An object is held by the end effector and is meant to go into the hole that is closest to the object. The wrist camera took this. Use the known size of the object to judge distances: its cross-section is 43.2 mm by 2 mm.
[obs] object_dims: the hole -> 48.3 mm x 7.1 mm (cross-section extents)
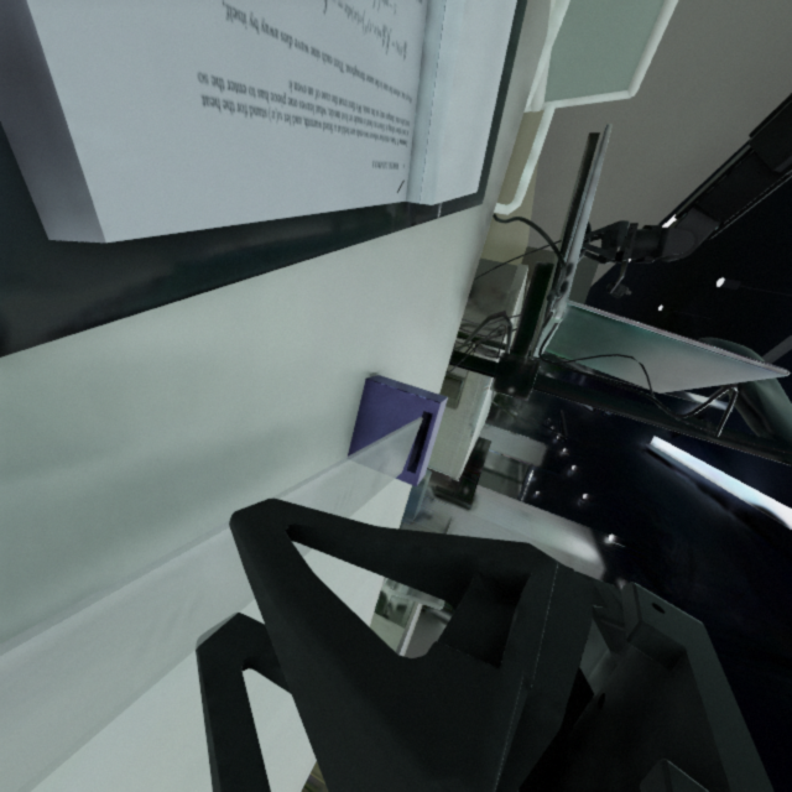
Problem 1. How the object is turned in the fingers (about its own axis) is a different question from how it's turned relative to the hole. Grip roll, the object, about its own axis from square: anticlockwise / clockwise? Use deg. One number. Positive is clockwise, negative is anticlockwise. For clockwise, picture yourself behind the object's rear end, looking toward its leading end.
0
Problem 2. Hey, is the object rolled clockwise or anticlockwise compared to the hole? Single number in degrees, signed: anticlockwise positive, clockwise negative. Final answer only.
-6
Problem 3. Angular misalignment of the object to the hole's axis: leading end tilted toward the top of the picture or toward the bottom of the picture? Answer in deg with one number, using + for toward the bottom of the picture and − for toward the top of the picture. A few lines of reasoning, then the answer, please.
Leading end at (410, 445)
50 mm back along its center line: (380, 467)
If it were straight, that would be at (385, 470)
The difference has a component of 2.0 px toward the top of the picture
At about 1.71 px/mm, that's 2.0 / 1.71 = 1.2 mm
Its rear end leans asin(1.2 / 50) = 1° that way, so its leading end points toward the bottom of the picture
Final answer: 1
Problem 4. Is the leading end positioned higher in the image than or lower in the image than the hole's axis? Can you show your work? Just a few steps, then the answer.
Leading end at (410, 445), hole at (419, 442)
Gap along the axis ≈ 17.0 mm
Pushed straight in, it lands at (417, 439)
Its miss has a component of 3.6 px toward the top of the picture
Scale that way ≈ 1.32 px/mm
Offset = 3.6 / 1.32 = 2.7 mm
Final answer: higher
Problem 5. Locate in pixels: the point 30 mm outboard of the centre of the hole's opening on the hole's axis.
(407, 455)
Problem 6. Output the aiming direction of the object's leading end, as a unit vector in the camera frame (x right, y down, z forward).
[0.38, -0.12, 0.92]
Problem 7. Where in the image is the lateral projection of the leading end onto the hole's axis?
(412, 449)
